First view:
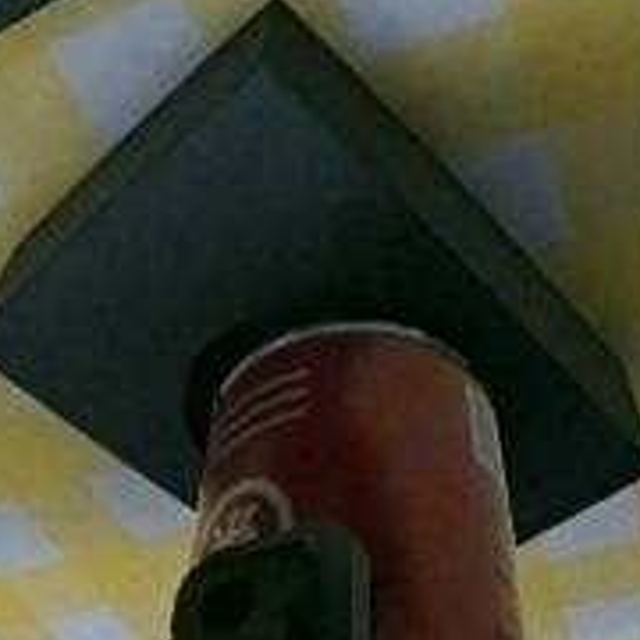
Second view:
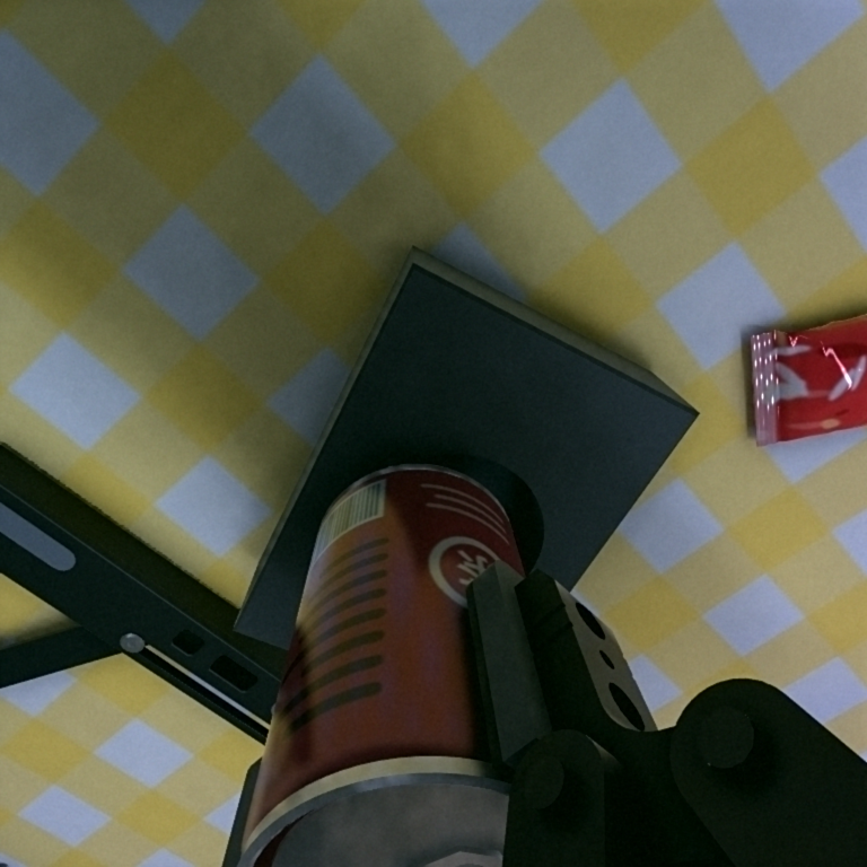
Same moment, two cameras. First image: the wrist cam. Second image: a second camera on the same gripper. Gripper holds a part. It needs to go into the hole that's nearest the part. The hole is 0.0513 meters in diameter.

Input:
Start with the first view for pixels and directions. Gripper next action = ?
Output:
Move the part 0.77 cm to the left and 0.84 cm away from the viewer. Then push it straight in.
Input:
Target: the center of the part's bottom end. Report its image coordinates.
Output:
[353, 428]
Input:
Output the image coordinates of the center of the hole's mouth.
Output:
[312, 414]
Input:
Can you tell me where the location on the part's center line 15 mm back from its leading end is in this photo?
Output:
[353, 490]
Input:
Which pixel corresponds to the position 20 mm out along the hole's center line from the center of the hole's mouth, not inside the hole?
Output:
[308, 489]
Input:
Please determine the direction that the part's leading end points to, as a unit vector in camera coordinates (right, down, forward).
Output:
[0.03, -0.64, 0.77]
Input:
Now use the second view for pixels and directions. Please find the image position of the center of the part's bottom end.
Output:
[415, 549]
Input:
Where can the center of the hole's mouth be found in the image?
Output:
[452, 537]
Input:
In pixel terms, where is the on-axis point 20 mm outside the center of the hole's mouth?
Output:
[457, 581]
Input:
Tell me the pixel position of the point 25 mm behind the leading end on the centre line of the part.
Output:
[417, 612]
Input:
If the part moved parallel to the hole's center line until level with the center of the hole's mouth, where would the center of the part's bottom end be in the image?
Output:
[415, 523]
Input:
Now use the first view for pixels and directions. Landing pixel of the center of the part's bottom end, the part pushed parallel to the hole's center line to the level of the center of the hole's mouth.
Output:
[353, 383]
